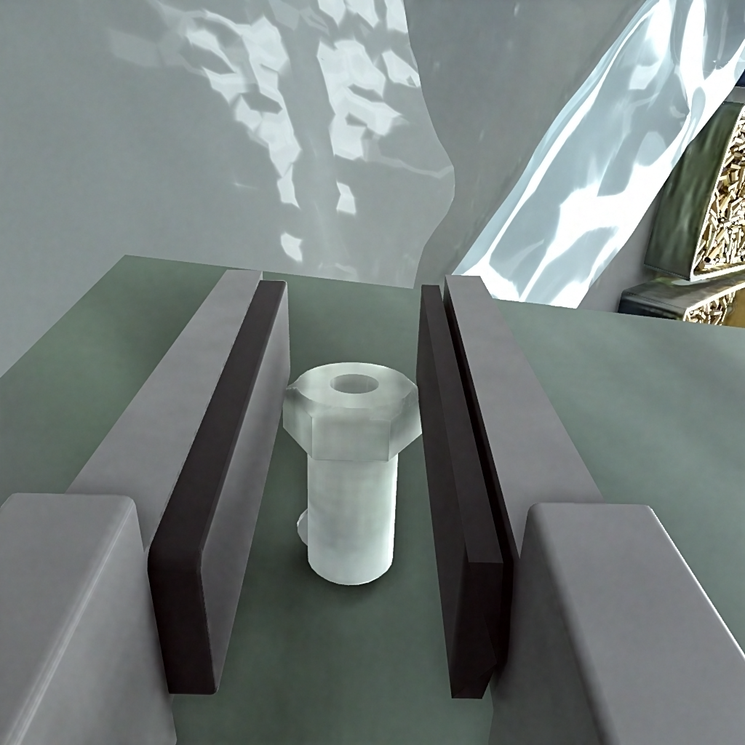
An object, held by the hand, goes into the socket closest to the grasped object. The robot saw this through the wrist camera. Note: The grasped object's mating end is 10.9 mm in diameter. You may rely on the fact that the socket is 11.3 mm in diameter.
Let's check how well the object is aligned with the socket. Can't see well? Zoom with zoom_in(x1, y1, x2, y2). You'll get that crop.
zoom_in(190, 360, 570, 740)
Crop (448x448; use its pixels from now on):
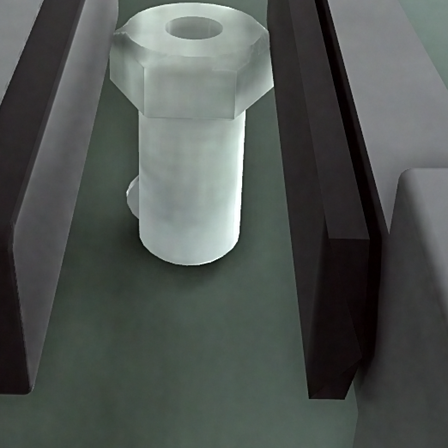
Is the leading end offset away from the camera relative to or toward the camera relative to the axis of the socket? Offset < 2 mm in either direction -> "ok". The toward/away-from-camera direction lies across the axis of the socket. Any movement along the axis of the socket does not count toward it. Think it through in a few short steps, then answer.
Leading end at (189, 235), socket at (174, 197)
Gap along the axis ≈ 2.0 mm
Pushed straight in, it lands at (187, 248)
Its miss has a component of 48.4 px toward the camera
Scale that way ≈ 6.22 px/mm
Offset = 48.4 / 6.22 = 7.8 mm
So: toward
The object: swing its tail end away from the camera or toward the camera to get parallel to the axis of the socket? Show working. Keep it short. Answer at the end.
Leading end at (189, 235)
20 mm back along its center line: (192, 73)
If it were straight, that would be at (209, 87)
The difference has a component of 14.1 px away from the camera
At about 5.67 px/mm, that's 14.1 / 5.67 = 2.5 mm
Its tail end leans asin(2.5 / 20) = 7° that way, so its leading end points toward the camera
So: toward
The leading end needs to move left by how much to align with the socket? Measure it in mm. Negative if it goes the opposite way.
2.3
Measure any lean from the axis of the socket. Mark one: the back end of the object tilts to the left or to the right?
left
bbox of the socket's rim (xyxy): [126, 166, 220, 232]
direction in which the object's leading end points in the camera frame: [-0.03, 0.92, 0.38]
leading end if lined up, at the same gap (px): (175, 185)
